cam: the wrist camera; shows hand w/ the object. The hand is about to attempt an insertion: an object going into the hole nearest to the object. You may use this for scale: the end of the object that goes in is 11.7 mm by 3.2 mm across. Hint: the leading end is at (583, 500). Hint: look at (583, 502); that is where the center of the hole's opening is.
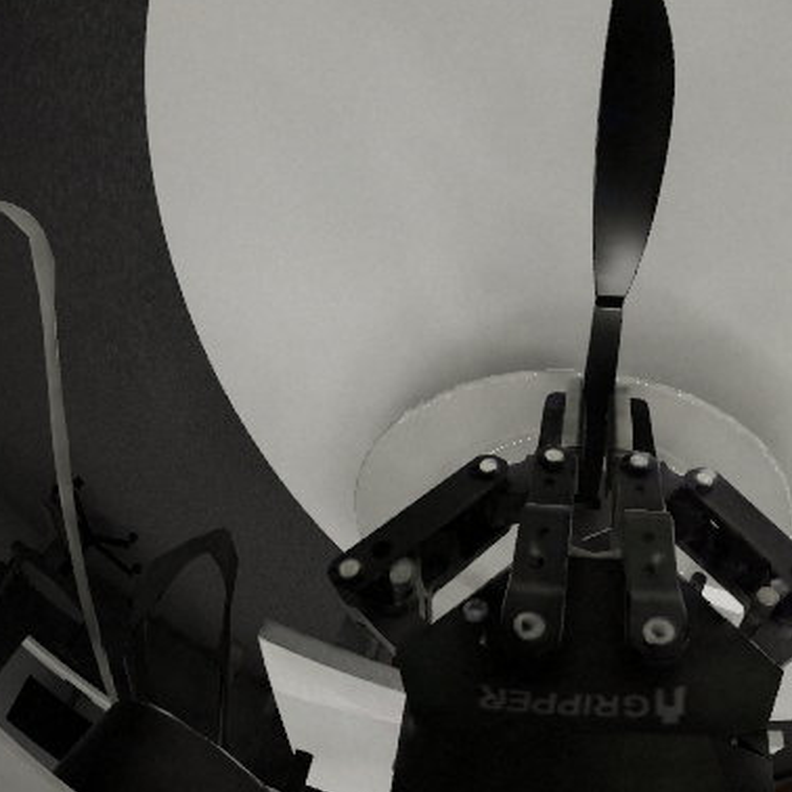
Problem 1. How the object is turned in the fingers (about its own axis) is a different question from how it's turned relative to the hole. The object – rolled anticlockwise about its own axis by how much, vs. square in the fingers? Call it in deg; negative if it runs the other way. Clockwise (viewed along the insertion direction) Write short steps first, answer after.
Across its leading end, its midline runs from (570, 499) to (595, 500)
Square in the fingers, that would run from (570, 499) to (595, 501)
So it's rolled about 2° anticlockwise
Answer: 2
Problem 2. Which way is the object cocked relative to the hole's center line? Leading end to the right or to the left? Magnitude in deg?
1° right
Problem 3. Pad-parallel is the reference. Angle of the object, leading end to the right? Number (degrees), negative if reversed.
-1
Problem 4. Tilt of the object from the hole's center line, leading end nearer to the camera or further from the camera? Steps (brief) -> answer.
Leading end at (583, 500)
50 mm back along its center line: (592, 433)
If it were straight, that would be at (597, 411)
The difference has a component of 19.5 px nearer to the camera
At about 1.58 px/mm, that's 19.5 / 1.58 = 12.3 mm
Its tail end leans asin(12.3 / 50) = 14° that way, so its leading end points further from the camera
Answer: further
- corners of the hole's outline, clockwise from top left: (565, 495), (600, 497), (601, 510), (564, 507)
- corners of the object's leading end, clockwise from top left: (571, 497), (595, 497), (595, 503), (570, 502)
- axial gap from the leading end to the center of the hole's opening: 2.1 mm
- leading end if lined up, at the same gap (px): (583, 499)
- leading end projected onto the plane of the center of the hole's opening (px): (582, 503)
